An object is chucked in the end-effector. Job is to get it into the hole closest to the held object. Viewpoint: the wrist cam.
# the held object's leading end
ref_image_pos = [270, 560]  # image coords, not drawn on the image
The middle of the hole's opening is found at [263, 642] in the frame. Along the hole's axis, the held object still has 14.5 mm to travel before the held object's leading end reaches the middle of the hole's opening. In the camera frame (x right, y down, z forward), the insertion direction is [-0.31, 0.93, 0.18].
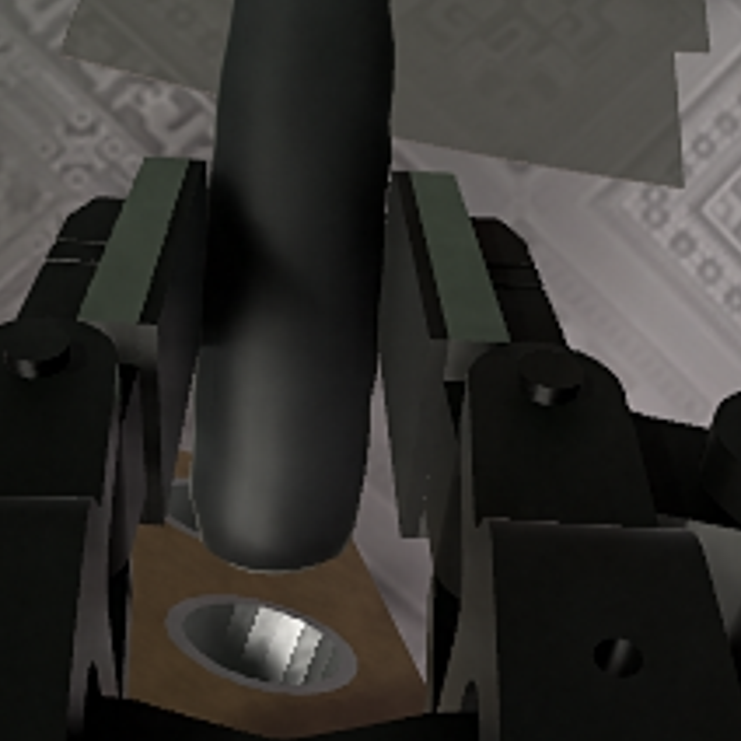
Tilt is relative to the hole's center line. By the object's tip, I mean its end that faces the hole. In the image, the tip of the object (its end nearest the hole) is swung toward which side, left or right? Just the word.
right
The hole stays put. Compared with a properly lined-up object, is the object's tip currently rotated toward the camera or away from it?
The tip is rotated 2° away from the camera.
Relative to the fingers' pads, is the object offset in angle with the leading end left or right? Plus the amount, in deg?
2 degrees left
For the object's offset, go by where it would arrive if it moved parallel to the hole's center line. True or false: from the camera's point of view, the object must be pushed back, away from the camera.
True
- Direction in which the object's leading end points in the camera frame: [-0.10, 0.97, 0.21]
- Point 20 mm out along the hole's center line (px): [307, 525]
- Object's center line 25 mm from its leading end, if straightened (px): [331, 393]
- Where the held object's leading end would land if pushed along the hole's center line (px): [239, 644]
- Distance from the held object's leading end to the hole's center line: 3.9 mm
